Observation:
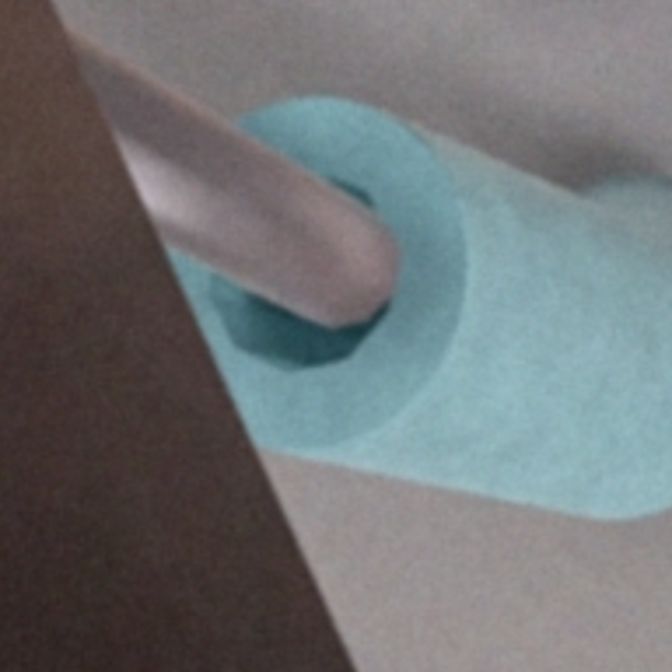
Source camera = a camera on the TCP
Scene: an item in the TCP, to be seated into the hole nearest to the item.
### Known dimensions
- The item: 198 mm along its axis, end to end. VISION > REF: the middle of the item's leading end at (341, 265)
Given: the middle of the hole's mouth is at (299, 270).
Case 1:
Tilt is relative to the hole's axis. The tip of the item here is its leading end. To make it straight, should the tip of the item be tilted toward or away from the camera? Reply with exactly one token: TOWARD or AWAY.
TOWARD
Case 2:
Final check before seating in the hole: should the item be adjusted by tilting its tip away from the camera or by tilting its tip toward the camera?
It should be adjusted by tilting its tip 2° toward the camera.
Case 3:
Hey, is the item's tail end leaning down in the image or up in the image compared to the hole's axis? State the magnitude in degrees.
5 deg up
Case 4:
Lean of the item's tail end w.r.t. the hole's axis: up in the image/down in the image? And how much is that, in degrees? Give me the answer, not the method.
5 deg up
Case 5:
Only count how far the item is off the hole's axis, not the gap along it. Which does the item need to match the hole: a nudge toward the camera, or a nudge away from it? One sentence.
It needs a nudge away from the camera.
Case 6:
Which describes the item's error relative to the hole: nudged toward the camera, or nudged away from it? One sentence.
It's nudged toward the camera.
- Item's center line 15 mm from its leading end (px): (214, 195)
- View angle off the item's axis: 28 deg
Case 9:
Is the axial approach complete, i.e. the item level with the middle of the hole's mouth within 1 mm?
No
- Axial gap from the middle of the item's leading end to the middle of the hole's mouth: 3.0 mm
